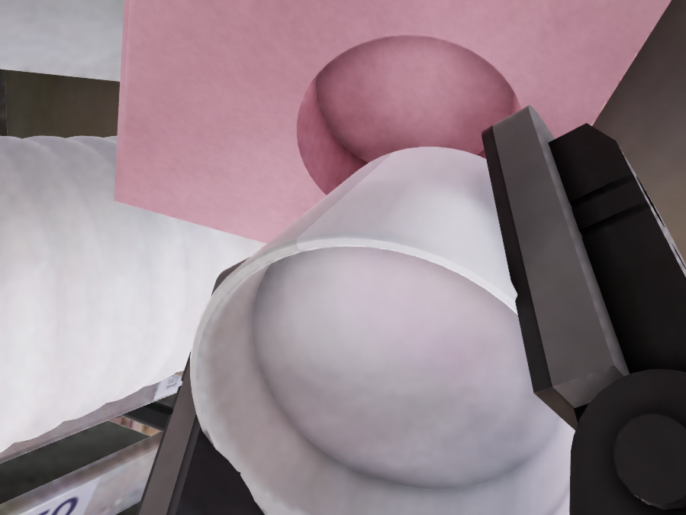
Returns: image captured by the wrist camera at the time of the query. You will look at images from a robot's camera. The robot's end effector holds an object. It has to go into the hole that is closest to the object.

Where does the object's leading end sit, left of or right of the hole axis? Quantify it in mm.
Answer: 6 mm right
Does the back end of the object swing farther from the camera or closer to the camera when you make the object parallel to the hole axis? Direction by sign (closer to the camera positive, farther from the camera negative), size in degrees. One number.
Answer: -15.5
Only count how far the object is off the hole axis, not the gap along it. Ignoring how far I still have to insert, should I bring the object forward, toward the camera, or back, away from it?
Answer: I should bring it forward.
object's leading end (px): (437, 260)
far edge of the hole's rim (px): (407, 228)
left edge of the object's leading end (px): (322, 243)
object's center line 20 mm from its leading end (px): (409, 336)
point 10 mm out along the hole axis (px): (407, 171)
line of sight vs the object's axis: 30.9 degrees
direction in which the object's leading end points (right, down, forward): [0.24, -0.30, 0.92]
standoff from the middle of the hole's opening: 31 mm
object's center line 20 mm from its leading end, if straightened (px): (436, 369)
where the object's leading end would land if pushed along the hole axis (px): (438, 151)
